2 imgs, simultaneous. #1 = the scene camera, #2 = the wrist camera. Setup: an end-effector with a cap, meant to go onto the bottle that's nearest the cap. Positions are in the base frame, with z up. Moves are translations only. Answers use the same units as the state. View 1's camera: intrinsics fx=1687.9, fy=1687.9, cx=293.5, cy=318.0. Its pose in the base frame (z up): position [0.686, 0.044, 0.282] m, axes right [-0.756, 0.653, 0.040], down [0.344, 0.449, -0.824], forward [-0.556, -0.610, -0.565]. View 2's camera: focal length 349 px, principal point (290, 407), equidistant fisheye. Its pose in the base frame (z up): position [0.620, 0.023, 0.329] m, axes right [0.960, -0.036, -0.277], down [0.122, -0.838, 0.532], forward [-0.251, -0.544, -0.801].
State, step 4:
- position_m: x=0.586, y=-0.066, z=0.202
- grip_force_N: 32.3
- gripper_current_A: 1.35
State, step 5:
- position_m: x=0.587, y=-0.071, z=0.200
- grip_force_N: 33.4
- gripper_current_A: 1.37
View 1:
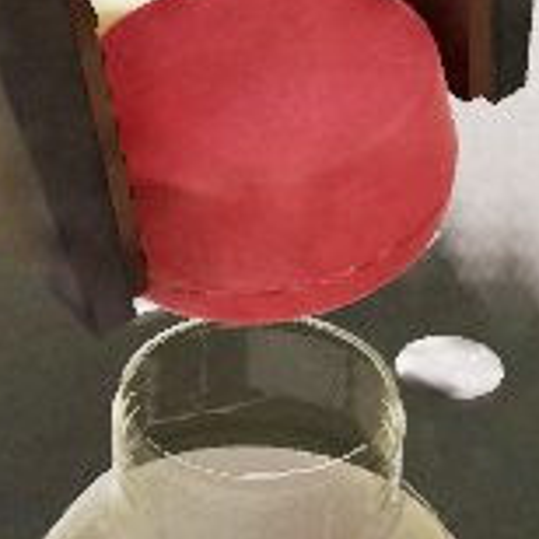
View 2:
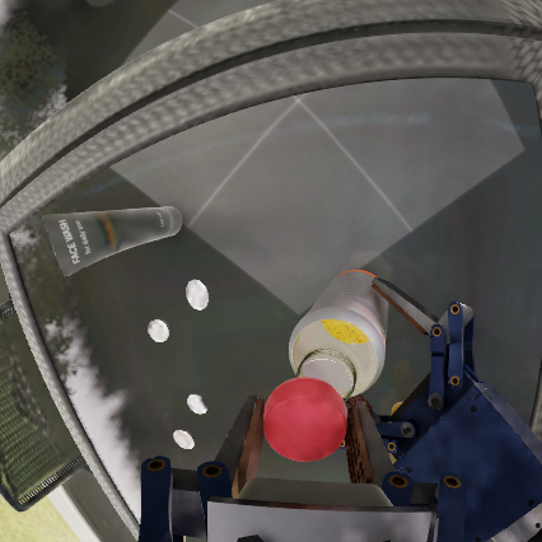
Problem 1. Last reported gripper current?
1.37 A
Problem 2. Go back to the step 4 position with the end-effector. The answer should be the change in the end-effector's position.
x=-0.001, y=0.005, z=0.002
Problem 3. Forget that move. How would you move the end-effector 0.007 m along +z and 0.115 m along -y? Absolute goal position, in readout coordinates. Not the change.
x=0.587, y=-0.186, z=0.207
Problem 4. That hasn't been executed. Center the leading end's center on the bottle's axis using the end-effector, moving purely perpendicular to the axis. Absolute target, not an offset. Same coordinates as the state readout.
x=0.592, y=-0.066, z=0.200
